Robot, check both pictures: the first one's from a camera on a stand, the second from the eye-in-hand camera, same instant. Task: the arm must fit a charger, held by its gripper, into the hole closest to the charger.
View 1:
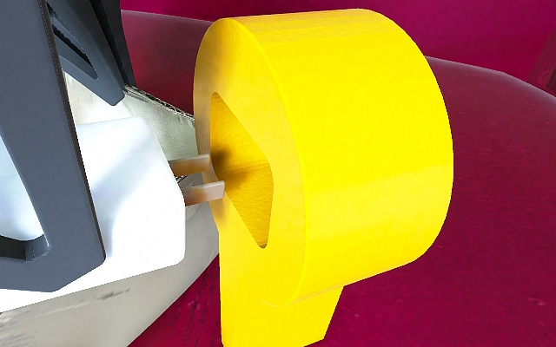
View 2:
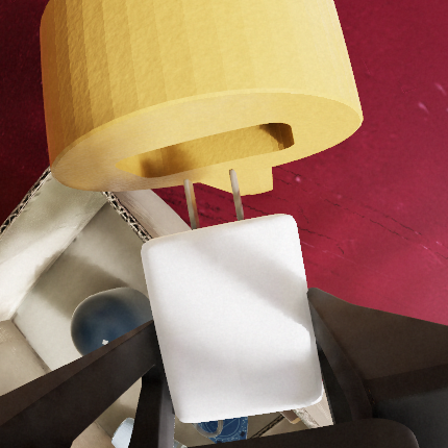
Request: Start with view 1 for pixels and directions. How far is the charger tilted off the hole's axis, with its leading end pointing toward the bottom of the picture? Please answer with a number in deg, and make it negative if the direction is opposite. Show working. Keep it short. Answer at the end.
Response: Leading end at [216, 174]
50 mm back along its center line: [27, 213]
If it were straight, that would be at [28, 214]
The difference has a component of 1.0 px toward the top of the picture
At about 3.99 px/mm, that's 1.0 / 3.99 = 0.3 mm
Its back end leans asin(0.3 / 50) = 0° that way
Answer: 0
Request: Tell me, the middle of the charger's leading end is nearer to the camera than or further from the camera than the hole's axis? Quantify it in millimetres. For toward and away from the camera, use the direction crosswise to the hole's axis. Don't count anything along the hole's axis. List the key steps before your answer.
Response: View 1: leading end at [216, 174], hole at [237, 167]
View 2: leading end at [209, 175], hole at [208, 152]
Let g be the gap along the axis, d the offset away from view 1's camera, and s the offset downward in view 1
s ≈ 1.0 mm
In view 1 it looks 6.3 mm out along the axis: 0.95 g + 0.32 d = 6.3
In view 2 it looks -0.7 mm across the axis (right is positive): -0.63 d + 0.78 s = -0.7
Solving: g = 5.8 mm, d = 2.3 mm
Answer: further, 2.3 mm
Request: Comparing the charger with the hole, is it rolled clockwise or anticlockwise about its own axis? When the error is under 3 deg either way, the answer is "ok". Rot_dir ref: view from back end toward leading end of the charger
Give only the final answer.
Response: clockwise
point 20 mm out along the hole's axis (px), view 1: [169, 181]
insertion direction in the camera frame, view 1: [0.89, -0.20, 0.40]
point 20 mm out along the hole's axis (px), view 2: [221, 224]
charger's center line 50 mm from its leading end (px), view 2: [242, 352]
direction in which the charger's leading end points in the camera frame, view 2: [-0.17, -0.97, -0.16]
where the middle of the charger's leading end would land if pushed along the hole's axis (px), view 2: [206, 155]
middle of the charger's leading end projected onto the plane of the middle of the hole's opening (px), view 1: [235, 171]
